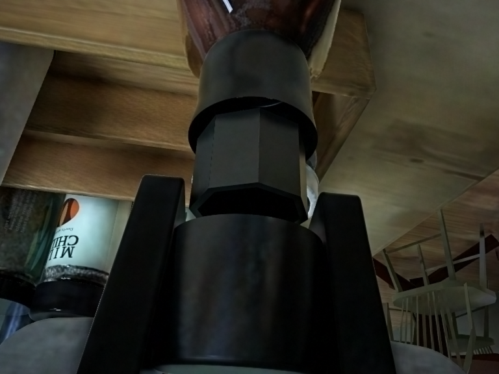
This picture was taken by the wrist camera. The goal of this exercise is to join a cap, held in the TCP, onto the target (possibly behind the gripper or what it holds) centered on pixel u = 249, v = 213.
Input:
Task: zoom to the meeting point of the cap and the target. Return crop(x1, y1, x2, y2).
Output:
crop(140, 104, 410, 374)
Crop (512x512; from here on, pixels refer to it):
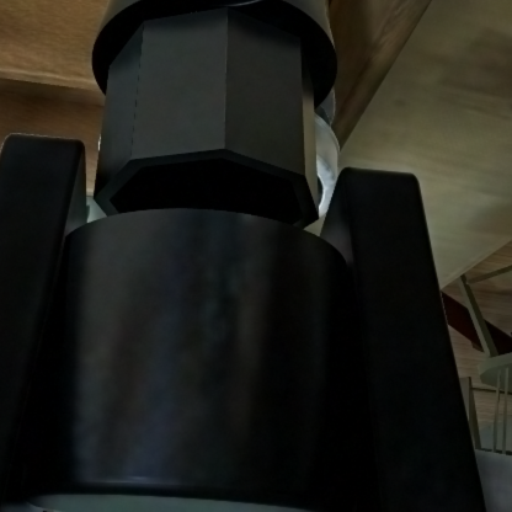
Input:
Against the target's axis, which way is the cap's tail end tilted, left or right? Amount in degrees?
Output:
1 degree left
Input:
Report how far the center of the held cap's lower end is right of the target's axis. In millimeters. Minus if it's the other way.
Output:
0
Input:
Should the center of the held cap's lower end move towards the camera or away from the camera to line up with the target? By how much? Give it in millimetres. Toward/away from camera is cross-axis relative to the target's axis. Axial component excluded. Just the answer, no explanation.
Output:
1 mm away
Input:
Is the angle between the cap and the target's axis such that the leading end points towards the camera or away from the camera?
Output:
towards
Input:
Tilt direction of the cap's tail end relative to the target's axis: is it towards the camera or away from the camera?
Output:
away
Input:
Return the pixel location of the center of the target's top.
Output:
[207, 208]
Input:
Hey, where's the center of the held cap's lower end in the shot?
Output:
[201, 268]
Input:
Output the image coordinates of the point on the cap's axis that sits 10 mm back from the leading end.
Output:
[194, 381]
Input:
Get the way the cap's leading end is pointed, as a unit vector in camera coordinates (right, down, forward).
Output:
[0.06, -0.88, 0.47]
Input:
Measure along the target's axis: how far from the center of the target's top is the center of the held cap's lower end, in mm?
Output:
6 mm
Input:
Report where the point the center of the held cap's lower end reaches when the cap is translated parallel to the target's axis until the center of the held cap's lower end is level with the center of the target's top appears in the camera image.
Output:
[204, 205]
